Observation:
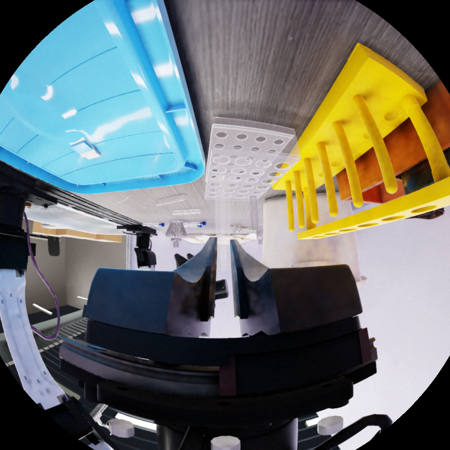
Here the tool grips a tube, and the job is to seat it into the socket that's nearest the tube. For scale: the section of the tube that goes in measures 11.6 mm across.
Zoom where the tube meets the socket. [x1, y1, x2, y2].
[170, 140, 270, 240]
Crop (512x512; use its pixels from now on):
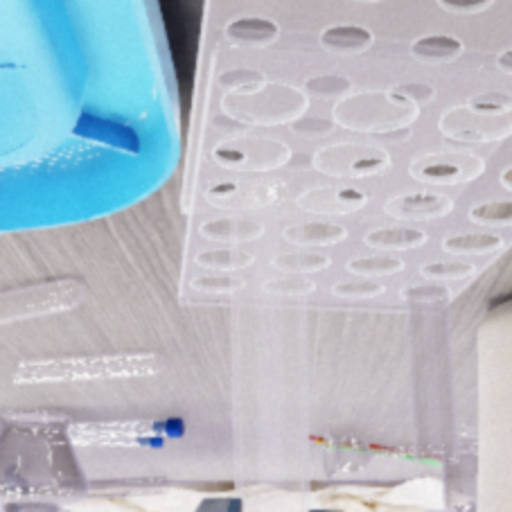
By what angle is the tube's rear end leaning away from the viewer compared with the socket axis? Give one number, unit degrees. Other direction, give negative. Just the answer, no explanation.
15
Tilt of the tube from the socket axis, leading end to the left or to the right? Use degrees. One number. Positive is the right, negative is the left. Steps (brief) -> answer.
Leading end at (266, 175)
50 mm back along its center line: (272, 492)
If it were straight, that would be at (267, 495)
The difference has a component of 4.7 px to the right
At about 6.64 px/mm, that's 4.7 / 6.64 = 0.7 mm
Its rear end leans asin(0.7 / 50) = 1° that way, so its leading end points to the left
So: -1
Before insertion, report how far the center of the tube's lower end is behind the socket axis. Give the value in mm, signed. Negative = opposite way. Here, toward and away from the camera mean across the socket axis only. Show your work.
Leading end at (266, 175), socket at (264, 104)
Gap along the axis ≈ 13.7 mm
Pushed straight in, it lands at (265, 99)
Its miss has a component of 5.0 px toward the viewer
Scale that way ≈ 3.0 px/mm
Offset = 5.0 / 3.0 = 1.7 mm
So: -1.7
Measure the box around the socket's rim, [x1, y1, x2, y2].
[223, 84, 307, 124]
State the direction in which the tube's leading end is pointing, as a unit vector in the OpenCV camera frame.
[-0.02, -0.99, -0.10]
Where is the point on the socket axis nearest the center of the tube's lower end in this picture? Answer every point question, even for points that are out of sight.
(264, 179)
